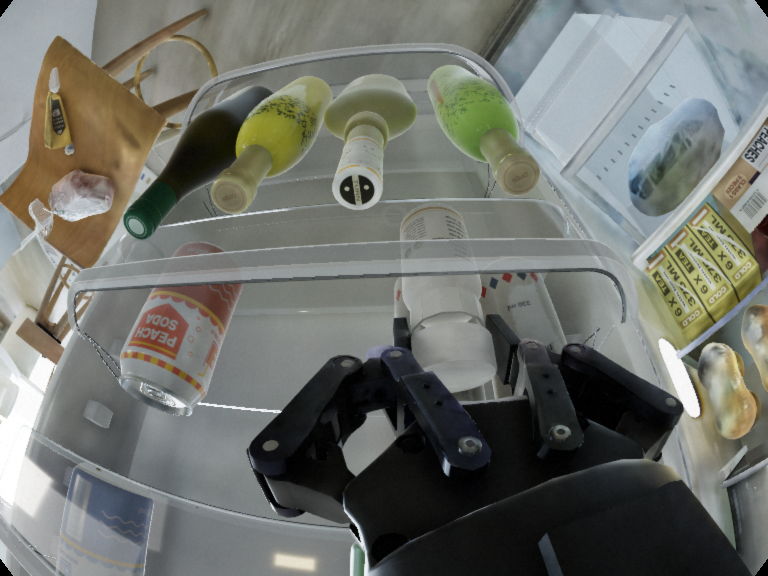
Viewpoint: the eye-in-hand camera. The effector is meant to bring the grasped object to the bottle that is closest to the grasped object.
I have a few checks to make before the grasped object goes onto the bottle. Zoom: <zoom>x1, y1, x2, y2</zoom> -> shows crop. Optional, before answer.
<zoom>380, 270, 510, 400</zoom>
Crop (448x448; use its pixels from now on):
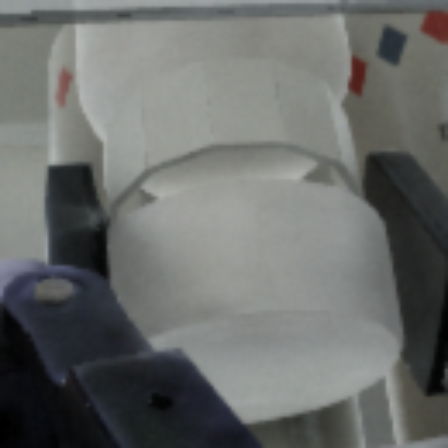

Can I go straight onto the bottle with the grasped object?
Not yet. Tilt the grasped object's back end 4° toward the camera, pivoting on its leading end. Shift the grasped object 3.9 mm toward the camera. Then slide it straight on.

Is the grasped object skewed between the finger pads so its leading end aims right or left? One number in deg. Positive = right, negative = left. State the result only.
+1

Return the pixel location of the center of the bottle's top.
(235, 223)

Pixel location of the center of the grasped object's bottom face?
(237, 257)

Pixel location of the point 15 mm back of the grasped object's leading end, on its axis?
(248, 351)

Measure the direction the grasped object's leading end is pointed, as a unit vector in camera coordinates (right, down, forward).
[-0.01, -0.79, 0.62]

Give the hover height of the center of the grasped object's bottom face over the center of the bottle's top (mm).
3.4 mm

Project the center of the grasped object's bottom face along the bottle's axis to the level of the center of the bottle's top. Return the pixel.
(234, 237)

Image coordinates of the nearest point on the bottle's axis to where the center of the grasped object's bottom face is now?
(237, 242)

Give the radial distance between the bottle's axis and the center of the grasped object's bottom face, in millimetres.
4.0 mm
